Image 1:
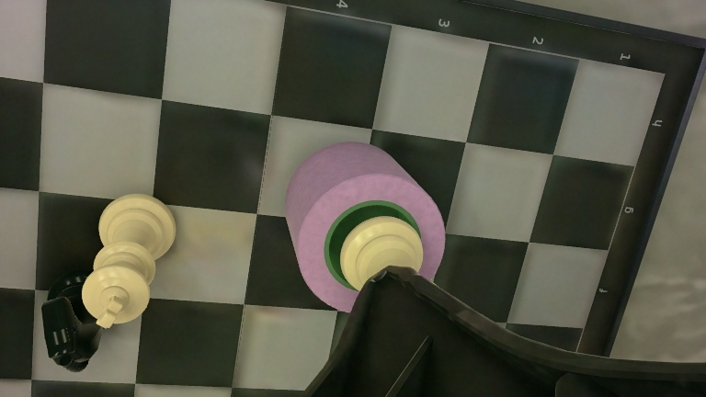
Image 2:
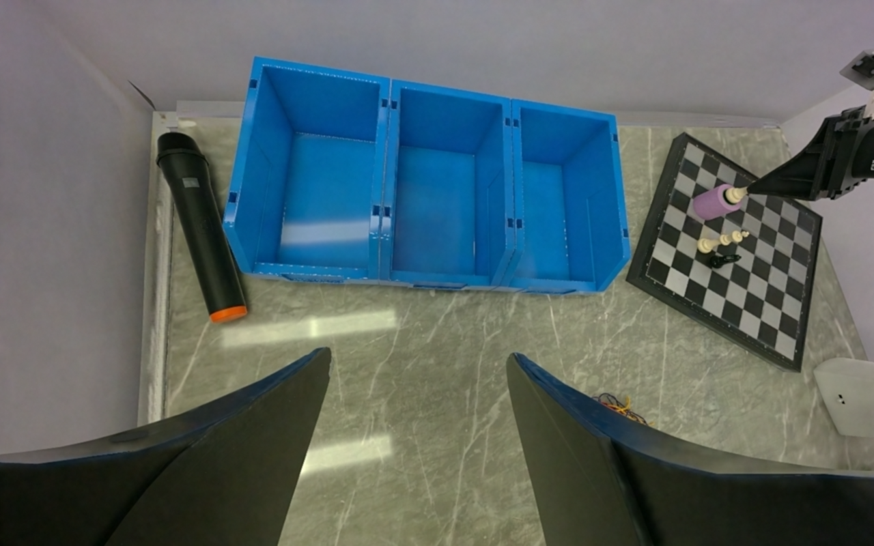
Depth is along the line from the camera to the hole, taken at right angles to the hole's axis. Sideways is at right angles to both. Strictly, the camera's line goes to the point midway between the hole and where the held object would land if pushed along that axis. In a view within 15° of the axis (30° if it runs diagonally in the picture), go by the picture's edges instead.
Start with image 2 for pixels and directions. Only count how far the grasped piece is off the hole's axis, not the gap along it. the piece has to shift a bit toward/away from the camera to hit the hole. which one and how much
toward, 2 mm
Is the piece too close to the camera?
No.
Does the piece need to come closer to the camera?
Yes.
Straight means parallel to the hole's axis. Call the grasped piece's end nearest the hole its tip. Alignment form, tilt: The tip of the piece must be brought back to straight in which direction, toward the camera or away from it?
The tip must be brought back 3° away from the camera.
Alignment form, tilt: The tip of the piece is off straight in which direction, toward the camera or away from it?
The tip is off straight by 3° toward the camera.
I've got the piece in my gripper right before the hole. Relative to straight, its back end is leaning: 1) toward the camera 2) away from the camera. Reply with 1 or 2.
2
